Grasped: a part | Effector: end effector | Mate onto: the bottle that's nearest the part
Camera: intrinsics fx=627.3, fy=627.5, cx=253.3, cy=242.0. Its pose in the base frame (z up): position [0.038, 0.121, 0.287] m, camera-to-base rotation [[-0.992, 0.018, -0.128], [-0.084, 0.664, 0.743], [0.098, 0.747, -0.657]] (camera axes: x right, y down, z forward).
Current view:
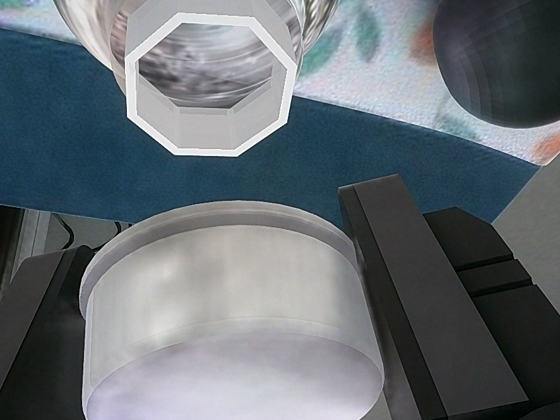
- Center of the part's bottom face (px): (224, 294)
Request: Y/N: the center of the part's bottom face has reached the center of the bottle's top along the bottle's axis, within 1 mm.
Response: No
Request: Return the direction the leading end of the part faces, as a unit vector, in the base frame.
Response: [0.02, -0.04, -1.00]
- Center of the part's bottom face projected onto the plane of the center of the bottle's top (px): (209, 109)
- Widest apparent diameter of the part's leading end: 285 px
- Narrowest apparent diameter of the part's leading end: 162 px
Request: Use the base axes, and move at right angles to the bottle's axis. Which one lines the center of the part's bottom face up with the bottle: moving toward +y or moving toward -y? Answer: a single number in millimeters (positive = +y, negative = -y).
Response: -3.0
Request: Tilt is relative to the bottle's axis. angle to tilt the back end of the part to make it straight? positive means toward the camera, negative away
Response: +2.5°
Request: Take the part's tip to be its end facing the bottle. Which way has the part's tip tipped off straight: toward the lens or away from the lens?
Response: Toward the lens, by 2.5°.
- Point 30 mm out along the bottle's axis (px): (224, 248)
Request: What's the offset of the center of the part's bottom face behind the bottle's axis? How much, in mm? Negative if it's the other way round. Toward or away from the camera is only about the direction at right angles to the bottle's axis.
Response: 3.0
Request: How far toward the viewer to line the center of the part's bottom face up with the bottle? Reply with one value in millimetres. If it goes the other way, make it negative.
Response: 3.0
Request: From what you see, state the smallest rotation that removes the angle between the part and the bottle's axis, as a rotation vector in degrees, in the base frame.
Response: [2, 1, 0]
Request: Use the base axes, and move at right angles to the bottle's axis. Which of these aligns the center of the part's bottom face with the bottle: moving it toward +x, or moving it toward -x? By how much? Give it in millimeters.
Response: -x, 0.1 mm
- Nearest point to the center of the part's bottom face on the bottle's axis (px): (227, 277)
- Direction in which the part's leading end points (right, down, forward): [-0.11, -0.77, 0.62]
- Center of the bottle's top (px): (210, 92)
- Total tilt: 2.6 deg
